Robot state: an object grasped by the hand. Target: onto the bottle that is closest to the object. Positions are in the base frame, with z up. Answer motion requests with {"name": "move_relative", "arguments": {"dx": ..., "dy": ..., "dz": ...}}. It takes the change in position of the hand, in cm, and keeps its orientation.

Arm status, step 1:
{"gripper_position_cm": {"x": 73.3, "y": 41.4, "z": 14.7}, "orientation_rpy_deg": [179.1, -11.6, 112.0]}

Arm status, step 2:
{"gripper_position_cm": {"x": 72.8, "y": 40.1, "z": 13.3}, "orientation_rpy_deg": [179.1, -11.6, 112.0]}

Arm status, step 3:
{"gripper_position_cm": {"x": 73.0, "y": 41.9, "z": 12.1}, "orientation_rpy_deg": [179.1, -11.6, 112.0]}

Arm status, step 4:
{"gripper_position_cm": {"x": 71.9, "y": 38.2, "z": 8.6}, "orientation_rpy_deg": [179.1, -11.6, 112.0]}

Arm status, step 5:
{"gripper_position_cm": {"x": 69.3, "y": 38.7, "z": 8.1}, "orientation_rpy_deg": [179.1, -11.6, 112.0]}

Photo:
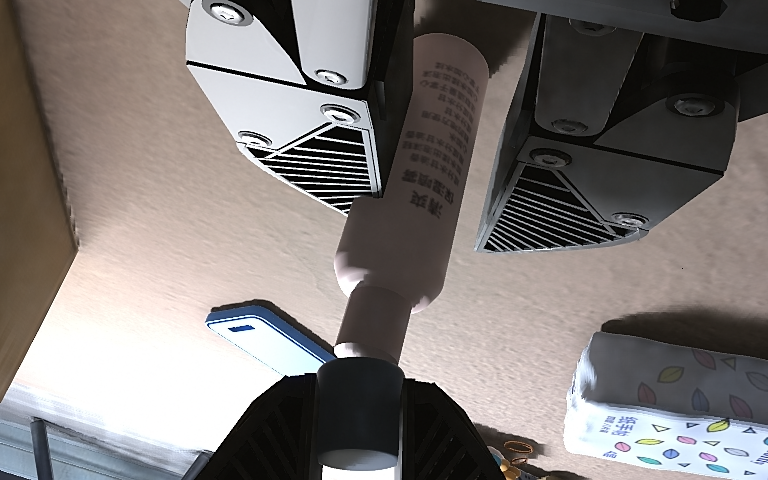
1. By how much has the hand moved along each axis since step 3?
{"x": -3.7, "y": -3.2, "z": -4.0}

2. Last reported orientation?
[179.1, -11.6, 112.0]

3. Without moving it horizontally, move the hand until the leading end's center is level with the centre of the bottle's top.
{"name": "move_relative", "arguments": {"dx": 0.0, "dy": 0.0, "dz": -0.3}}
